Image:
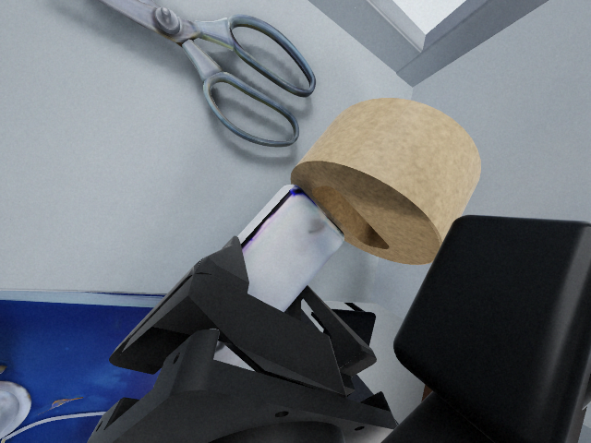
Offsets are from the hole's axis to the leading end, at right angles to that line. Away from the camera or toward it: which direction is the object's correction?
Toward the camera.

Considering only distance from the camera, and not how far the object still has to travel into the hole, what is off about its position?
It is too far from the camera

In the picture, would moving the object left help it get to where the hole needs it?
No

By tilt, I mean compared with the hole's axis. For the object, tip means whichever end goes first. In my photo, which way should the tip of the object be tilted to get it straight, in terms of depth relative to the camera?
Away from the camera

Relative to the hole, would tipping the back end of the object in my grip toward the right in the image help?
Yes

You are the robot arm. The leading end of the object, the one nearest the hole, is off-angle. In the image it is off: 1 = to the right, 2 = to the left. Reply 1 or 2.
1

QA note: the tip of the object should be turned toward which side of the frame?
Left
